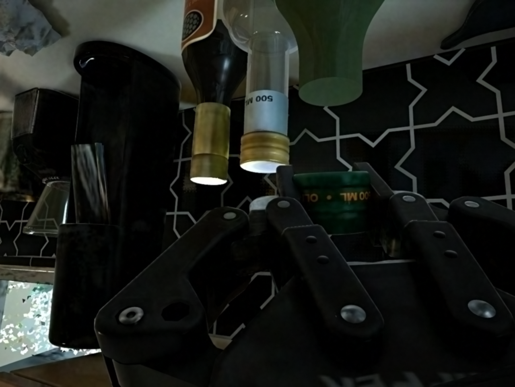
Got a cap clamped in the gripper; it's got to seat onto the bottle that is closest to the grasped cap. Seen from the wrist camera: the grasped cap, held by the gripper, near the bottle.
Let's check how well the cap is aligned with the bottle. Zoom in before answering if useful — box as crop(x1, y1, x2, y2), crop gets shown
crop(210, 0, 460, 250)
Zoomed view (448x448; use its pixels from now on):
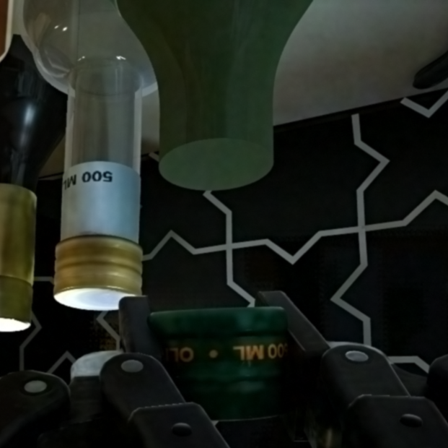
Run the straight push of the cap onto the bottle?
No. Tilt the cap's tail end 2° to the left and 13° nearer to the camera, pivoting on its leading end. Shift the cap 7.7 mm nearer to the camera. Then slide it straight on.
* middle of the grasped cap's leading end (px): (215, 310)
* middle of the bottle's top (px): (215, 166)
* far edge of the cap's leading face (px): (215, 311)
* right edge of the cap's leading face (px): (287, 307)
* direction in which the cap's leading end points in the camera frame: [-0.04, -1.00, -0.02]
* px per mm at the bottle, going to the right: 4.5
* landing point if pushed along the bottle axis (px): (215, 181)
